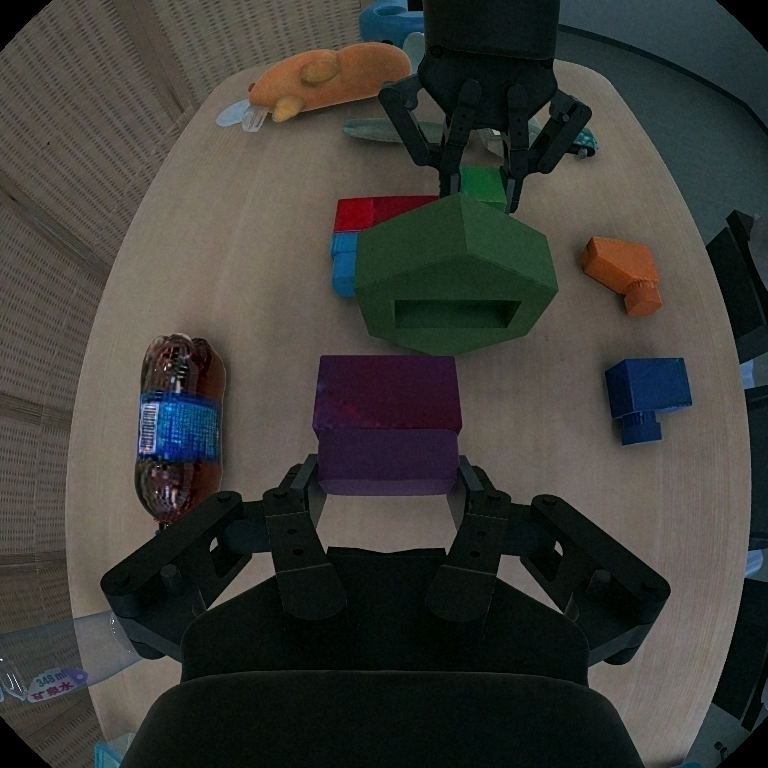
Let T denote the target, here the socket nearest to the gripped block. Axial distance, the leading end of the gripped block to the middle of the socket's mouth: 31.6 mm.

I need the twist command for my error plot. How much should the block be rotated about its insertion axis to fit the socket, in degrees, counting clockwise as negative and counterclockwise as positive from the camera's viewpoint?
5°
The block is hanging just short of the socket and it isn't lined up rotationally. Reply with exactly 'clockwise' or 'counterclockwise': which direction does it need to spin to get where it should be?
counterclockwise
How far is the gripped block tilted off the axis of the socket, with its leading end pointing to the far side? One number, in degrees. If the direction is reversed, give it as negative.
16
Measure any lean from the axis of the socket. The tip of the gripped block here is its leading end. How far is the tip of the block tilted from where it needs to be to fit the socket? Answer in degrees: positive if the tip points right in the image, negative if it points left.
-3°
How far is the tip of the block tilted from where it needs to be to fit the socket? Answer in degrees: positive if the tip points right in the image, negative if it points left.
-3°
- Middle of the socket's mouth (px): x=454, y=314
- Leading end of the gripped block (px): x=387, y=372
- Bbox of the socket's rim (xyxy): [390, 300, 522, 328]
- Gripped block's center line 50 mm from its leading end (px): x=387, y=471
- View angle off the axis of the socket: 64 degrees
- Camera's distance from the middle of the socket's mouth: 18.5 cm
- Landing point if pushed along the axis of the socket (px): x=388, y=314
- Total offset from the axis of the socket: 35 mm
